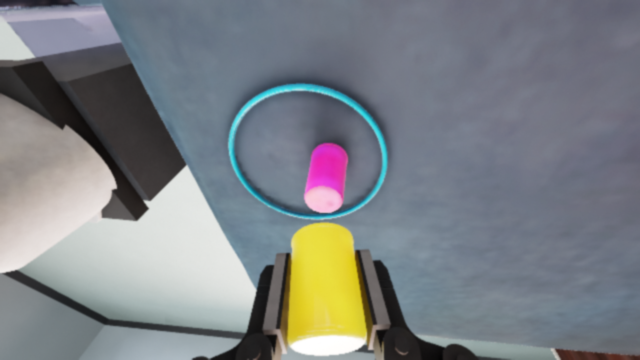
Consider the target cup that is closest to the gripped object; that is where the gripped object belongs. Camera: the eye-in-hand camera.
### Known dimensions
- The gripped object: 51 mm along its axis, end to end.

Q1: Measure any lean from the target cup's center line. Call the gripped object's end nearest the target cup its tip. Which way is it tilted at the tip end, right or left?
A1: left
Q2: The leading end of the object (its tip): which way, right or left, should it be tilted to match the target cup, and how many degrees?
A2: Right, 9°
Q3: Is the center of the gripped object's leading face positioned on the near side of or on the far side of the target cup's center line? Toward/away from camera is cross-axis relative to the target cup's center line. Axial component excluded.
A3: Far side
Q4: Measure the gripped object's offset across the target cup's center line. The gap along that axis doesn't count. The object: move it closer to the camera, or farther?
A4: Closer
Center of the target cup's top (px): [323, 201]
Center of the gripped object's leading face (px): [322, 242]
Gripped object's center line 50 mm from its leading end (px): [327, 342]
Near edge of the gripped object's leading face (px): [325, 222]
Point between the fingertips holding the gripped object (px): [323, 271]
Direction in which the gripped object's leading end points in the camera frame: [-0.04, -0.63, 0.77]
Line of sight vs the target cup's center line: 45°
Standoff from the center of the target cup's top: 33.1 mm
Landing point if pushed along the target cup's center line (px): [327, 203]
